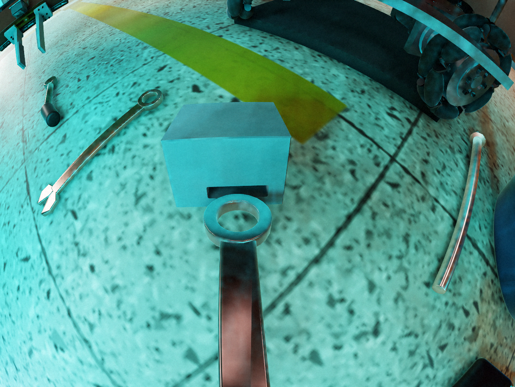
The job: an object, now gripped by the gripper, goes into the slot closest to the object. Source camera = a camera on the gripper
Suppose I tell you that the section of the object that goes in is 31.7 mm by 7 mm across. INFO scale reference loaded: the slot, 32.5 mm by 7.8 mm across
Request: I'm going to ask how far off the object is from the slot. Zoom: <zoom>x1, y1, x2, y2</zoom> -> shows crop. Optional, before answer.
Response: <zoom>120, 127, 380, 387</zoom>
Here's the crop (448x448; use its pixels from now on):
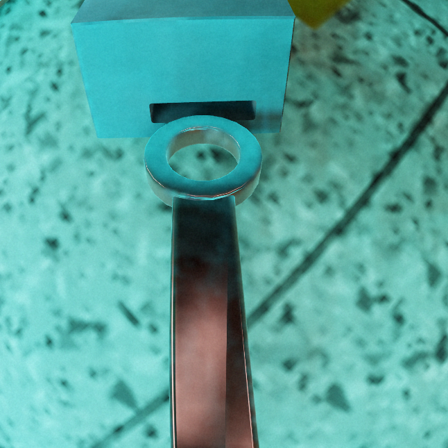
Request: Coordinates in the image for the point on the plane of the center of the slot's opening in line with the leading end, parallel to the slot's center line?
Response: (202, 116)
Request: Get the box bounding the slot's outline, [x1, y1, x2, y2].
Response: [148, 100, 256, 123]
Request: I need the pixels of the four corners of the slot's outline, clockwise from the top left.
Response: (148, 103), (256, 100), (255, 119), (151, 123)
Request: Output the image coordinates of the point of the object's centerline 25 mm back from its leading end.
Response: (203, 186)
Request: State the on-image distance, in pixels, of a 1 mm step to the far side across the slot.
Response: 2.5
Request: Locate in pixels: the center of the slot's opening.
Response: (203, 111)
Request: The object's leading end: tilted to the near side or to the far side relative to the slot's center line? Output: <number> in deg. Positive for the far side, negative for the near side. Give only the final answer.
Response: 0
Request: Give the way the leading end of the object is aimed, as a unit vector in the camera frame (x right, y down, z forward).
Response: [-0.08, -0.63, 0.77]
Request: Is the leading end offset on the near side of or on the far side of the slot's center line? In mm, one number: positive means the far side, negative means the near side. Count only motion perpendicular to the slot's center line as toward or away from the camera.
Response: 2
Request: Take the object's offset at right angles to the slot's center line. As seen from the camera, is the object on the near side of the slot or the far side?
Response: far
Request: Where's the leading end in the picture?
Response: (202, 123)
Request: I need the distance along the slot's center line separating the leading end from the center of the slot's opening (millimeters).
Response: 3
